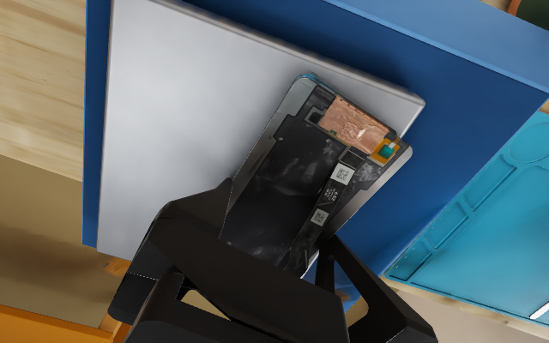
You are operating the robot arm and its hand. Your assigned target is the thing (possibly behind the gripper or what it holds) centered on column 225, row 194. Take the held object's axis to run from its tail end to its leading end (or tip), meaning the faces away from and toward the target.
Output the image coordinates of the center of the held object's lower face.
(279, 213)

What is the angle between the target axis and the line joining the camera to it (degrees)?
39°

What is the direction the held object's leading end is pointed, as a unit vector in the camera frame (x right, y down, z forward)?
[0.05, -0.50, 0.86]

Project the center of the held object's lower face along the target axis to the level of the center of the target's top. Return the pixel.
(279, 210)

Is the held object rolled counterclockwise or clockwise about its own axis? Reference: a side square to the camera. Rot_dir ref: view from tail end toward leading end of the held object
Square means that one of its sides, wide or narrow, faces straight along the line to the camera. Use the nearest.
Clockwise

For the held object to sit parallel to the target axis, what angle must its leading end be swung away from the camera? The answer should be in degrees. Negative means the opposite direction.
-1

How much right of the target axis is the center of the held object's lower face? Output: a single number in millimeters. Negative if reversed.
36

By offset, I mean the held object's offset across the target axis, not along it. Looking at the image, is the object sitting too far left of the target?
No

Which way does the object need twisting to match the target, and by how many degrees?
Counterclockwise, 10°

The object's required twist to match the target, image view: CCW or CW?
CCW

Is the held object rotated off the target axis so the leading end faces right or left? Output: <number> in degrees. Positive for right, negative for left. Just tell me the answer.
-1

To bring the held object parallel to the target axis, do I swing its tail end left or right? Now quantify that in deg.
Left, 1°

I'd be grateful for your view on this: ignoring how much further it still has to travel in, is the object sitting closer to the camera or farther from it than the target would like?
farther

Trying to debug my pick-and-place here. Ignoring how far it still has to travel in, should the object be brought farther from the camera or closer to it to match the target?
Closer

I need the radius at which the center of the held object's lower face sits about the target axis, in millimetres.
36 mm
